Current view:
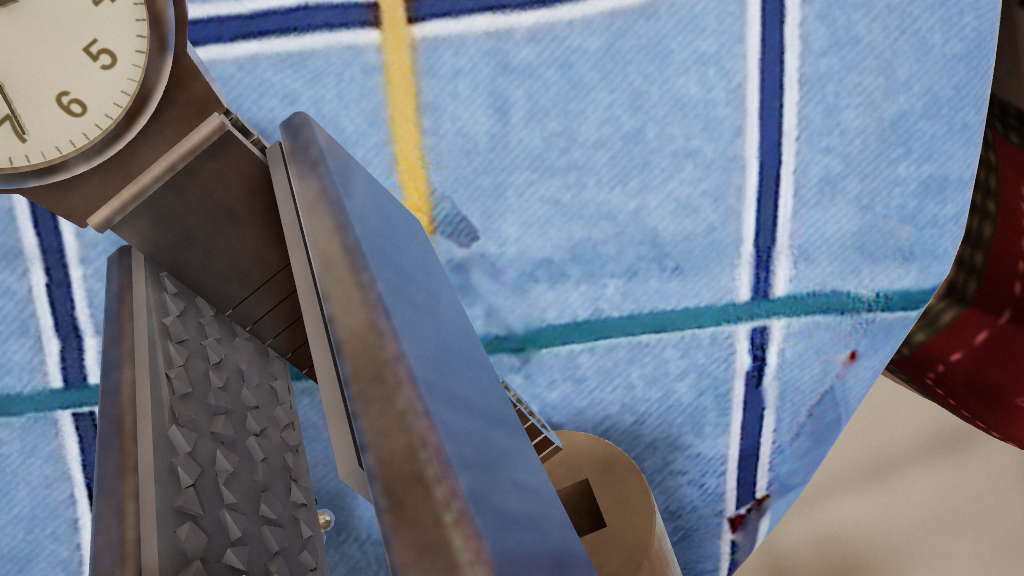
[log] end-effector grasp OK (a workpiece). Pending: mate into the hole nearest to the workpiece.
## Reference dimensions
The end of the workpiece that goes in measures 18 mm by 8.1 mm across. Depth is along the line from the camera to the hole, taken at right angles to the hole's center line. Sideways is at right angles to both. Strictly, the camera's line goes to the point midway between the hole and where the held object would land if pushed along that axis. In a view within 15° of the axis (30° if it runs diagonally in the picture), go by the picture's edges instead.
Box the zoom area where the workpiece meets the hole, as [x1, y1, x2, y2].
[410, 326, 660, 576]
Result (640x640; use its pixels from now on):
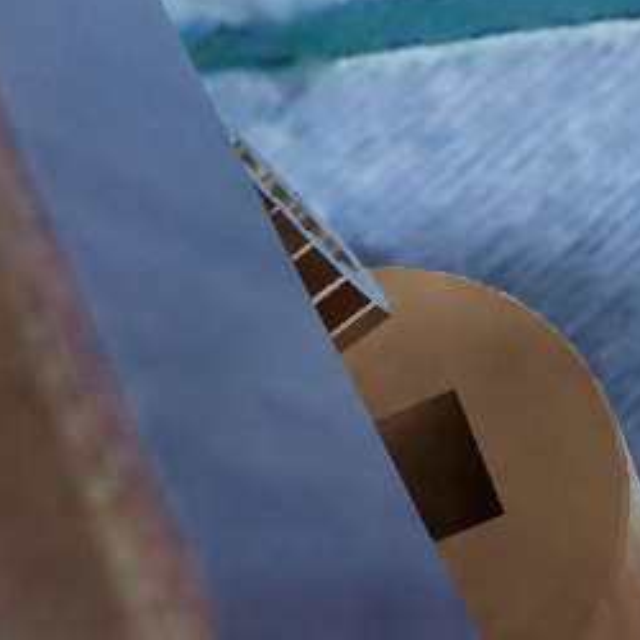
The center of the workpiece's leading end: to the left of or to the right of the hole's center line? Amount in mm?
Right, 0.3 mm
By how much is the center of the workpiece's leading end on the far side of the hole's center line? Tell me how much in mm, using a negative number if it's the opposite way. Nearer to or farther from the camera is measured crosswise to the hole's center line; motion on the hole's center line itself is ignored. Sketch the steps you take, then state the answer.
Leading end at (282, 381), hole at (347, 504)
Gap along the axis ≈ 21.2 mm
Pushed straight in, it lands at (364, 525)
Its miss has a component of 26.9 px nearer to the camera
Scale that way ≈ 12.05 px/mm
Offset = 26.9 / 12.05 = 2.2 mm
Answer: -2.2
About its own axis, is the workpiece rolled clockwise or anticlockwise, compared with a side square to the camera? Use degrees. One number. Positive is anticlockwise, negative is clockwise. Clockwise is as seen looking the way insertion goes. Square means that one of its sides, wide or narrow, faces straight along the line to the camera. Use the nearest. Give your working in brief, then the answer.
Across its leading end, its midline runs from (176, 461) to (388, 300)
Square to the camera, that would run from (192, 486) to (370, 278)
So it's rolled about 17° clockwise
Answer: -17
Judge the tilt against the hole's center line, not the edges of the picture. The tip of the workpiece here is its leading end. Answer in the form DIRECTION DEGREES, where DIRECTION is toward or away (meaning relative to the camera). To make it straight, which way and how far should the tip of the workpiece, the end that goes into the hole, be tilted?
away 9
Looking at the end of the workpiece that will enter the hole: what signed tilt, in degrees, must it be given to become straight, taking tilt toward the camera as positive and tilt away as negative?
-9°
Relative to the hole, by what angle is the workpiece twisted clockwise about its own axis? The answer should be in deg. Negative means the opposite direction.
-7
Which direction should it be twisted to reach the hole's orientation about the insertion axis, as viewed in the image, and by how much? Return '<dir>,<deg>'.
clockwise,7
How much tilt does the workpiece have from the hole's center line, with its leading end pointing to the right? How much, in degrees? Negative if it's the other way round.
+13
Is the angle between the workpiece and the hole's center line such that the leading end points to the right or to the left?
Right
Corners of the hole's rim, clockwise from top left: (198, 495), (454, 388), (504, 513), (235, 626)
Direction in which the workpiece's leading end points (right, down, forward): [0.54, 0.61, 0.58]
